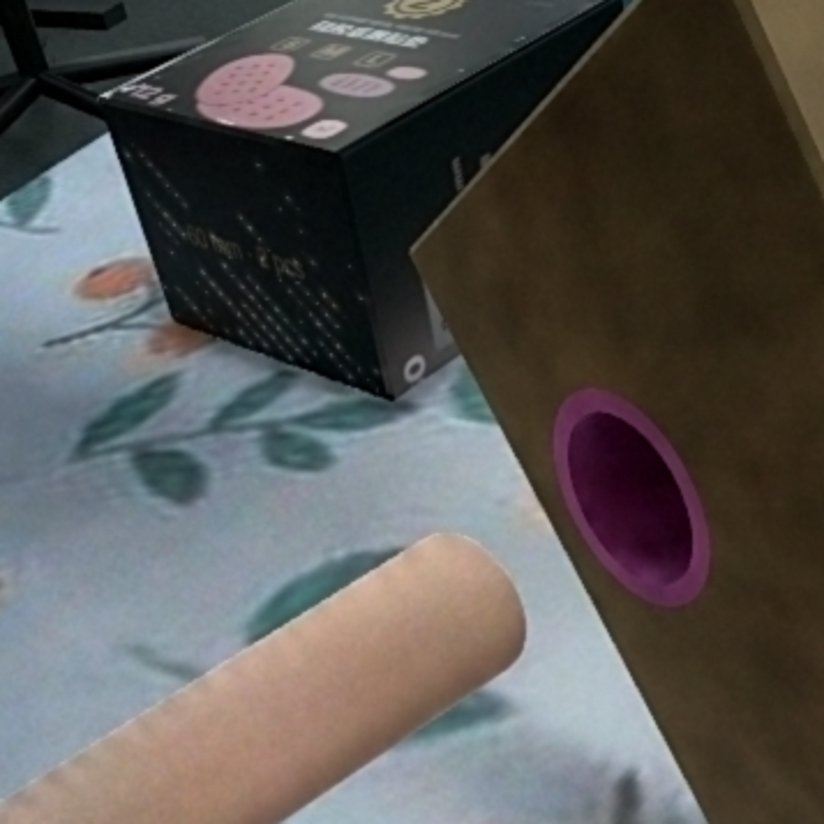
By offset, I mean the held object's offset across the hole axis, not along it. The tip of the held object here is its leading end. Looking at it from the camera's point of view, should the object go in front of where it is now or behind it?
front
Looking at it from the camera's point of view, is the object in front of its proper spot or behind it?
behind
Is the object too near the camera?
No
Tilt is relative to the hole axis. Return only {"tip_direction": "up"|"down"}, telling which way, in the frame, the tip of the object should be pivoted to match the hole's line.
{"tip_direction": "down"}
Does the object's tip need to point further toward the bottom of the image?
Yes
